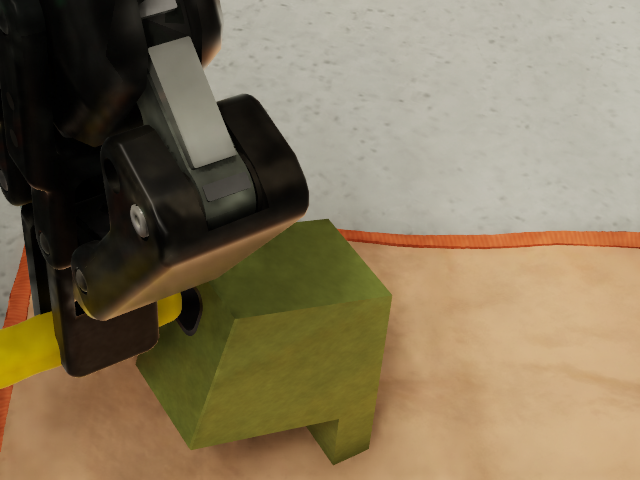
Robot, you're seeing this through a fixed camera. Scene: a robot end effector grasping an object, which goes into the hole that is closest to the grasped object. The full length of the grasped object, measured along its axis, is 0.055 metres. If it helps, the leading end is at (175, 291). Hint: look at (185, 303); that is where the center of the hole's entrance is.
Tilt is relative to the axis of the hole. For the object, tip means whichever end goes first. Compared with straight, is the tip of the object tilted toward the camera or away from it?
The tip is tilted 11° toward the camera.
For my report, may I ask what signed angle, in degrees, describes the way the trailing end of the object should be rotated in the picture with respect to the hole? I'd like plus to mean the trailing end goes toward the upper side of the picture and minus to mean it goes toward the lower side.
+13°
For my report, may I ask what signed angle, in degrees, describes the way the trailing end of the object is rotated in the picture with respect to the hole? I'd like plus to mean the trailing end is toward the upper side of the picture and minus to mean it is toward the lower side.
-13°
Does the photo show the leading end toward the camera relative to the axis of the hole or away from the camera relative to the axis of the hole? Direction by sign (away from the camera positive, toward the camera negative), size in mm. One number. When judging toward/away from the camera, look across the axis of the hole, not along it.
-2.9
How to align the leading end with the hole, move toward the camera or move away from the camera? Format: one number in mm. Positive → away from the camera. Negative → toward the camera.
2.9
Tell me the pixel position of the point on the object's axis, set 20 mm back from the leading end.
(96, 321)
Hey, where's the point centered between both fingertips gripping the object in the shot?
(96, 334)
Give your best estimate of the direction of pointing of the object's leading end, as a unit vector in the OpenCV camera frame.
[0.85, -0.33, 0.41]
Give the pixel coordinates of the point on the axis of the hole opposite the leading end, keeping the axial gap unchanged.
(171, 304)
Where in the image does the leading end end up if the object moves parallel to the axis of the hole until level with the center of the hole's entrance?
(189, 289)
